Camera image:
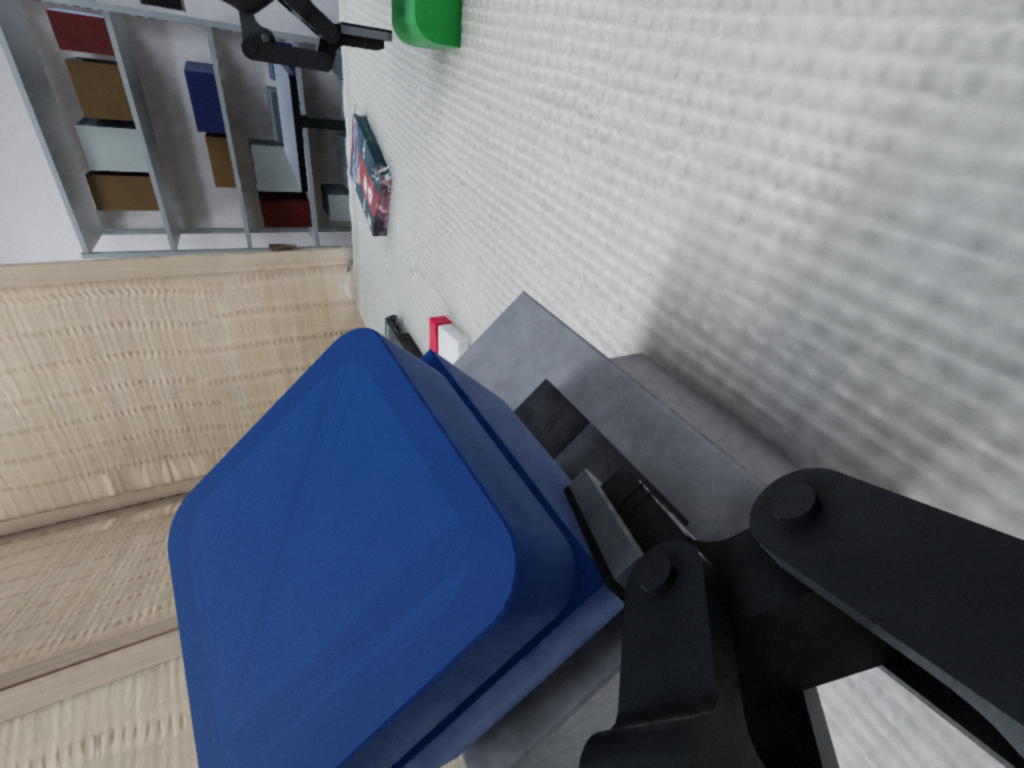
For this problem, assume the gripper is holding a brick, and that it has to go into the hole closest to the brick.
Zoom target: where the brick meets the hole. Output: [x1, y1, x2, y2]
[250, 148, 870, 768]
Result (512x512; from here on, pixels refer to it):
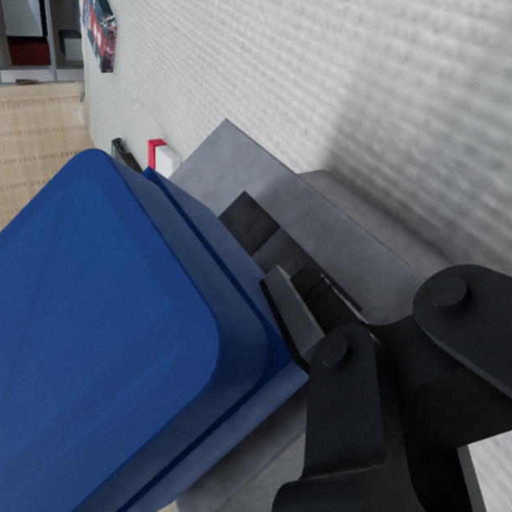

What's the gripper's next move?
Tilt the brick's rear end 6 deg up in the image and 10 deg away from the camera, pivoting on its leading end. Move the brick 14.1 mm up in the image and 2.9 mm toward the camera. Then push it straight in.
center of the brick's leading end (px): [192, 337]
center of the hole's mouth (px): [227, 304]
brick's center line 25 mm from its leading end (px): [146, 333]
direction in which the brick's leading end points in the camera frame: [0.45, 0.35, 0.82]
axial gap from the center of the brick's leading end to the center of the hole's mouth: 7.8 mm
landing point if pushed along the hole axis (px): [206, 342]
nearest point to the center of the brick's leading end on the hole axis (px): [215, 298]
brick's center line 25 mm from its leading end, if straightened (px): [139, 320]
